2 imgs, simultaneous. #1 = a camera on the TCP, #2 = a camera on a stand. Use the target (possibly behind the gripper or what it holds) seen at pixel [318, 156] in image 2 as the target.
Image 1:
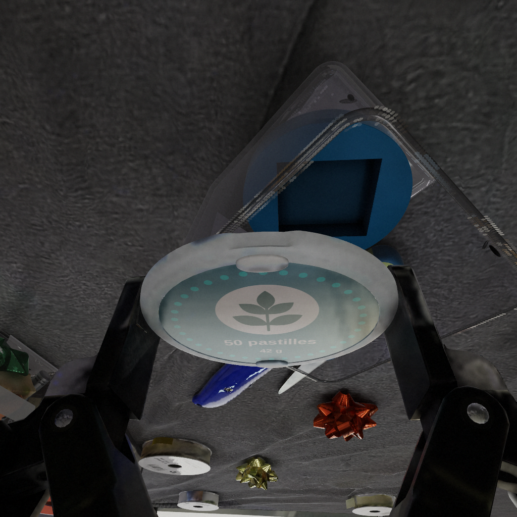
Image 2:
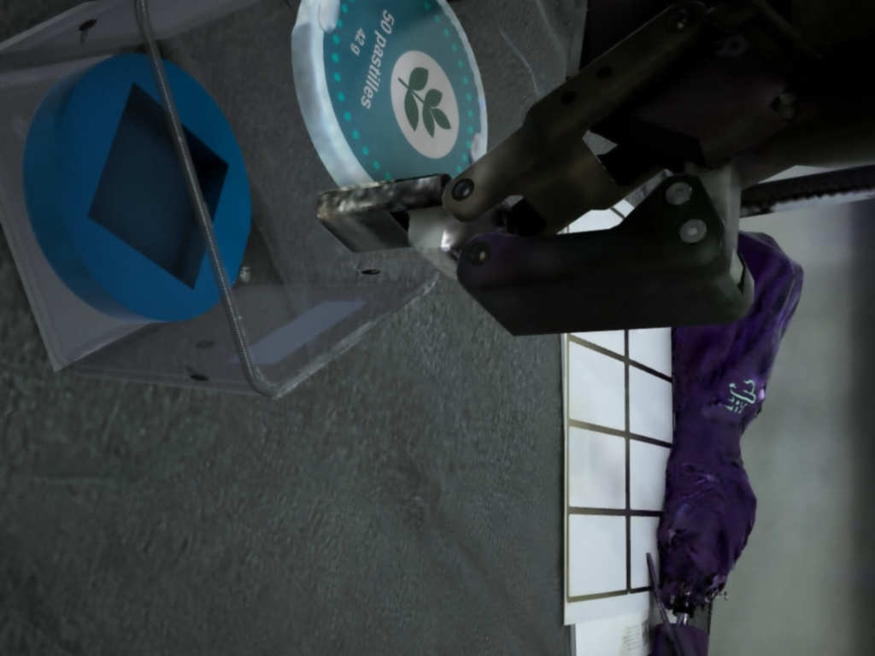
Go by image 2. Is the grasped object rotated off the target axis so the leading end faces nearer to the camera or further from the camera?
further

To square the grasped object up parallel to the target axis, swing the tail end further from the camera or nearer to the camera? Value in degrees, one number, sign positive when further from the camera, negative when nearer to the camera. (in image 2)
7
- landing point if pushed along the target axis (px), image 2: (357, 100)
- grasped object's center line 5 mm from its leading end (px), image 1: (268, 324)

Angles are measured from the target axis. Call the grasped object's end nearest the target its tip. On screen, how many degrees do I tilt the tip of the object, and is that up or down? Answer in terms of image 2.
5°, up

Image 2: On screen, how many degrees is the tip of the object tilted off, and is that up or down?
5°, down
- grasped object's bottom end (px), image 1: (268, 309)
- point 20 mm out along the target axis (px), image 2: (382, 144)
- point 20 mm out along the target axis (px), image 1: (349, 348)

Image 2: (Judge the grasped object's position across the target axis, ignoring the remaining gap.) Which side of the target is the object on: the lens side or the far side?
the far side

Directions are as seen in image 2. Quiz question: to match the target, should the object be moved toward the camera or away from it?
Toward it
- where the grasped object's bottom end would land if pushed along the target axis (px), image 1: (268, 281)

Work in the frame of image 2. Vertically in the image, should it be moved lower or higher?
Lower

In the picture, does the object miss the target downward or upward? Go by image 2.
It misses upward in the picture.
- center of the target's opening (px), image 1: (340, 298)
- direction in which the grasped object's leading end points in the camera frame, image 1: [0.01, -0.80, 0.60]
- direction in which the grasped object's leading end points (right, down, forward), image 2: [-0.79, 0.11, 0.61]
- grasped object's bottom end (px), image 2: (393, 92)
